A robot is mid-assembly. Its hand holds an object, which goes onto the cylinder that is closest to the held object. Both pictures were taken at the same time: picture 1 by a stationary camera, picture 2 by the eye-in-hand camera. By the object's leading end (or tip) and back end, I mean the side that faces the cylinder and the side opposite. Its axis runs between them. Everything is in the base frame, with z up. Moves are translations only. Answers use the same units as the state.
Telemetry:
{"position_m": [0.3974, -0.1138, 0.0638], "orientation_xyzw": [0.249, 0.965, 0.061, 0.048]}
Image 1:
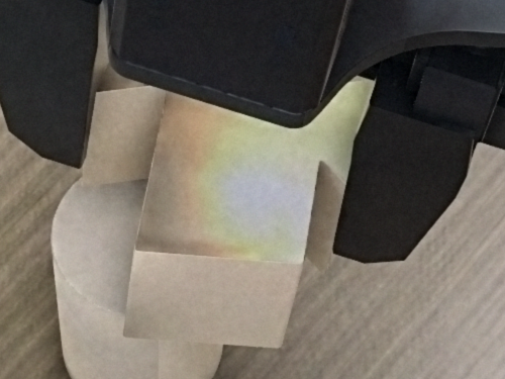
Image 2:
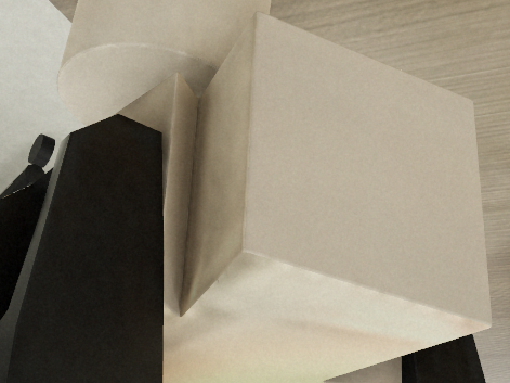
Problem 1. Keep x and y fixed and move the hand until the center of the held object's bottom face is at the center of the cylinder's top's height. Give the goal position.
[0.3974, -0.1138, 0.0555]
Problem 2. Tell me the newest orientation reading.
[0.249, 0.965, 0.061, 0.048]
